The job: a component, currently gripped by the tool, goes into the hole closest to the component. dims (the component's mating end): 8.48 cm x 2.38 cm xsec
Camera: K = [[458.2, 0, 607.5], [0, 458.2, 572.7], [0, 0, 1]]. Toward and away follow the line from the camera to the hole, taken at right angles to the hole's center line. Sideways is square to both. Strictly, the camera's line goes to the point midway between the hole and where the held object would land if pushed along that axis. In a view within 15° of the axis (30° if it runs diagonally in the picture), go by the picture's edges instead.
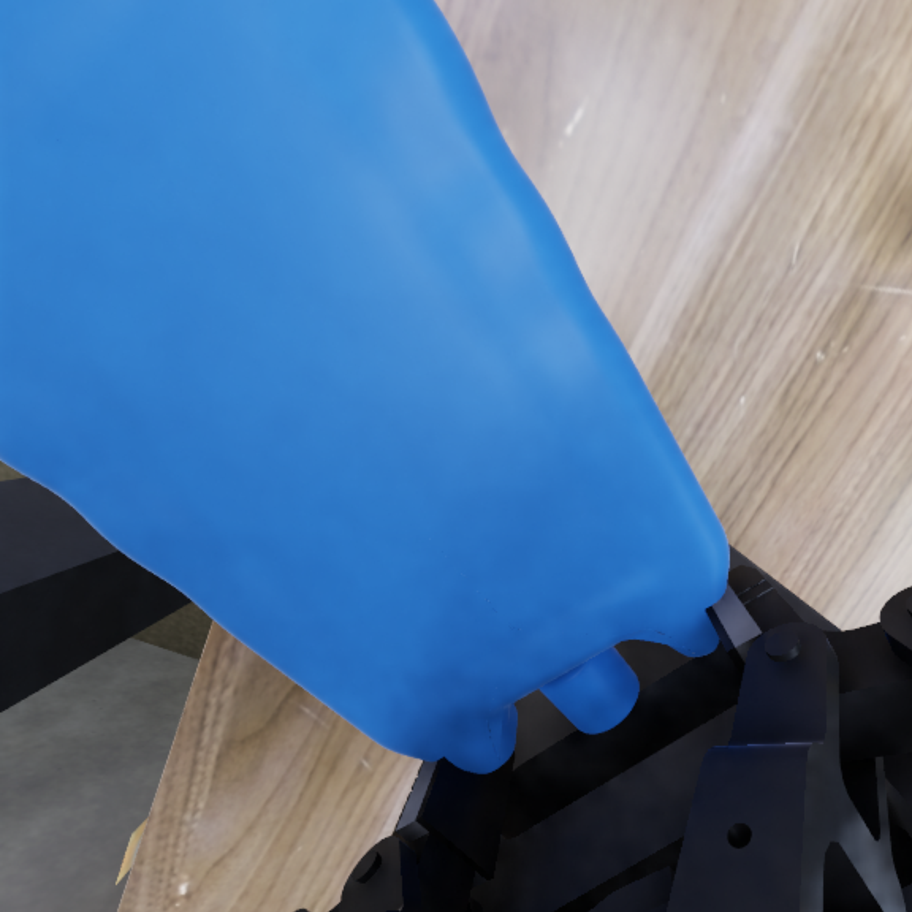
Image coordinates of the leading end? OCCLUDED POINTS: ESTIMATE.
[607, 701]

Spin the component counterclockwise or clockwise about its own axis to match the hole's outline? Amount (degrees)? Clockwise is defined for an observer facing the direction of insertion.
5.3 deg counterclockwise

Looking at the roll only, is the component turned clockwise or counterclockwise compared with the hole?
Clockwise

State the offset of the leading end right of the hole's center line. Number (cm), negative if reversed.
0.02

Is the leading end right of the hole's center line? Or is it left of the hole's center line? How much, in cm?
0.02 cm right

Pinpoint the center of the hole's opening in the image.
[629, 729]

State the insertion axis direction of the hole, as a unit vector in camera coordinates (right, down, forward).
[0.53, 0.76, 0.37]

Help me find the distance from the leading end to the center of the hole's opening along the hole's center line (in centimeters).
1.51

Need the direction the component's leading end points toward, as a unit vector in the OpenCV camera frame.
[0.52, 0.73, 0.44]

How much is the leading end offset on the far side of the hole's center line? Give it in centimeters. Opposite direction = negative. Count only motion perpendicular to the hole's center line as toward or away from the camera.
-0.52

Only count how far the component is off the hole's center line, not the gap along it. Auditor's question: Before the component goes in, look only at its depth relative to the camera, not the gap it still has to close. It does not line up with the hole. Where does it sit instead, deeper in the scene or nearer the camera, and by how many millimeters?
Nearer the camera, 5.2 mm

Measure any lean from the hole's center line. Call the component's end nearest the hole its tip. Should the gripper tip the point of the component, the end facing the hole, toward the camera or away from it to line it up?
Toward the camera

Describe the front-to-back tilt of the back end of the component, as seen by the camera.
Leaning toward the camera

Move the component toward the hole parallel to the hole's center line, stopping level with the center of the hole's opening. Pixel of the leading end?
[638, 739]

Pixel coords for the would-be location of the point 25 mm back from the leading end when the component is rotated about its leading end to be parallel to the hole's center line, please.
[549, 629]
